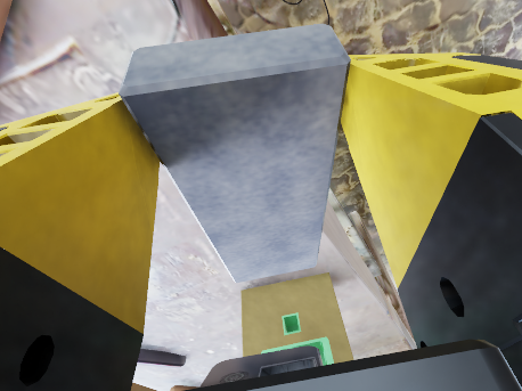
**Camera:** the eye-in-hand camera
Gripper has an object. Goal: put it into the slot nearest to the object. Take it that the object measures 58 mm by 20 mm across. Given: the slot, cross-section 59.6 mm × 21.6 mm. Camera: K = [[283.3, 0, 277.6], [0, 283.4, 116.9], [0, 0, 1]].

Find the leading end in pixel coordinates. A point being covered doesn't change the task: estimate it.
[273, 260]
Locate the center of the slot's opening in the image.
[296, 359]
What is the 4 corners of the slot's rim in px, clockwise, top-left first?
[267, 352], [321, 340], [327, 366], [269, 379]
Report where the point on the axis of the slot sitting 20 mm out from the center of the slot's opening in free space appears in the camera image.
[295, 352]
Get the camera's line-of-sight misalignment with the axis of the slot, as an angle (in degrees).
16 deg
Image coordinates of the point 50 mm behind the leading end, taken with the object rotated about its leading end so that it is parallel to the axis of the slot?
[263, 216]
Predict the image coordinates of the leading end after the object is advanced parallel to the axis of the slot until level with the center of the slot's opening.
[295, 350]
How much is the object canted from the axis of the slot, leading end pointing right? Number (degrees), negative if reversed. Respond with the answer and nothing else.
-1
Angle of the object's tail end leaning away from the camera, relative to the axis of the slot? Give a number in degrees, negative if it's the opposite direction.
-13
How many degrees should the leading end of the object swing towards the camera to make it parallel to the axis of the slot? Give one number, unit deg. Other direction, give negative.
13
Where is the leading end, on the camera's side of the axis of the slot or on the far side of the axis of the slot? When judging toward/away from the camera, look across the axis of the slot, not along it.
Far side
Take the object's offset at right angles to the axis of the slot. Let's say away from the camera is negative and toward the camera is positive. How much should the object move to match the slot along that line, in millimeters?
+7.4 mm
